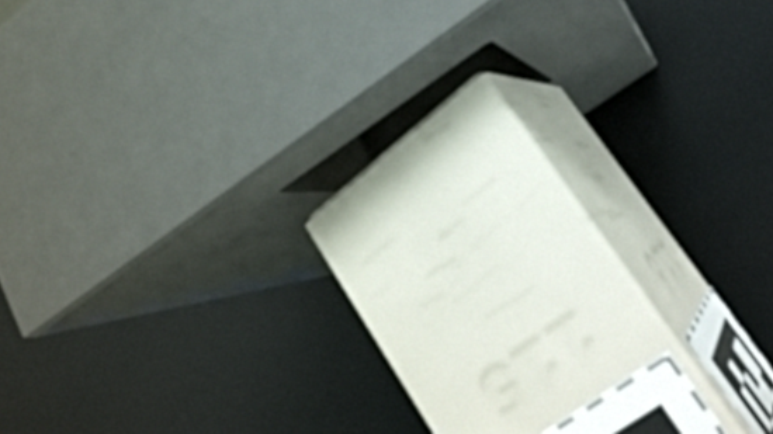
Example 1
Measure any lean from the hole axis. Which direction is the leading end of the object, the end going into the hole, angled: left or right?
left
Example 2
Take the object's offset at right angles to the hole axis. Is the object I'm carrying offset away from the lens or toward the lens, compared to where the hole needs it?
It's offset away from the lens.
